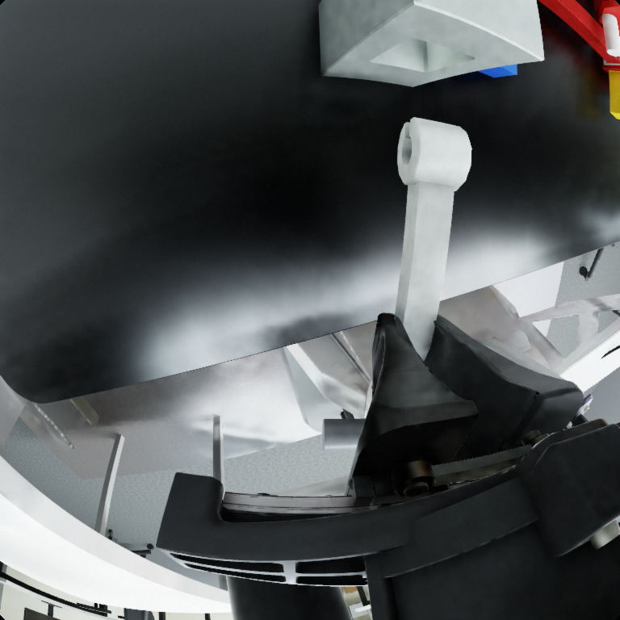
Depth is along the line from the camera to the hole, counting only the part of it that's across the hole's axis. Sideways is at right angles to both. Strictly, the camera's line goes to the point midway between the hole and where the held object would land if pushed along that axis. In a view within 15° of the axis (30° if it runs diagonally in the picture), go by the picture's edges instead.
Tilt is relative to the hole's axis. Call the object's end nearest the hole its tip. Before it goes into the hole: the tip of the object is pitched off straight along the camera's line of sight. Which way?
Away from the lens

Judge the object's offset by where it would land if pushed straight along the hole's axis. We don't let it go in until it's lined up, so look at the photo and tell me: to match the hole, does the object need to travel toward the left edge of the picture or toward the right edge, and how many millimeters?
Toward the left edge, 4 mm

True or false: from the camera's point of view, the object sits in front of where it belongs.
False

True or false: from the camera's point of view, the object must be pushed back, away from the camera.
False

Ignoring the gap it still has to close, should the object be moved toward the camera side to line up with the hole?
Yes
